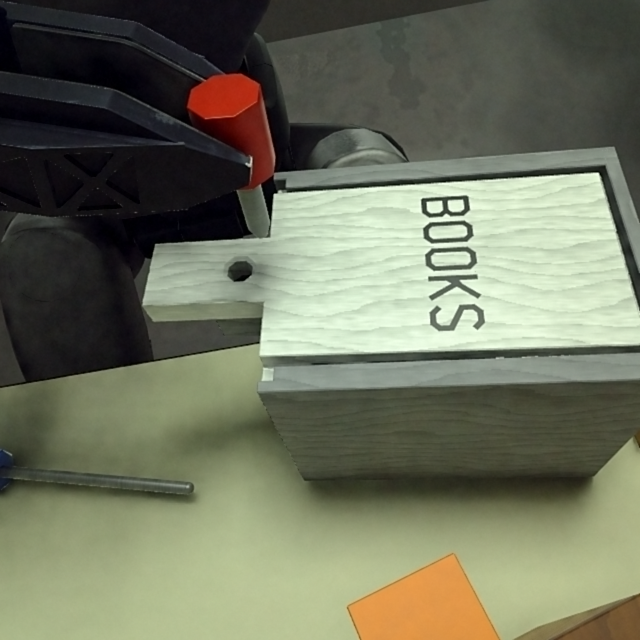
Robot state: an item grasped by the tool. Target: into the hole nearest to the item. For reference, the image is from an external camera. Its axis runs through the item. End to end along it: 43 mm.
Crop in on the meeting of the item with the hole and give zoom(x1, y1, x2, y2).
zoom(160, 150, 320, 310)
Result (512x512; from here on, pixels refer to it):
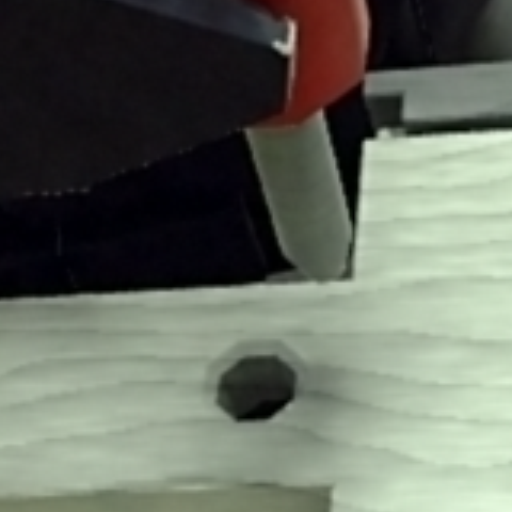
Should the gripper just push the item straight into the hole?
No. Tilt the item's tail end 2° left and 3° toward the camera, pivoting on its leading end. Move the item 9.1 mm left. Then push it straight in.
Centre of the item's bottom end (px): (325, 271)
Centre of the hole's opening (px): (253, 381)
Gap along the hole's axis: 10.7 mm
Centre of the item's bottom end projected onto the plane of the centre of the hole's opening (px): (350, 347)
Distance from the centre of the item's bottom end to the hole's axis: 9.1 mm
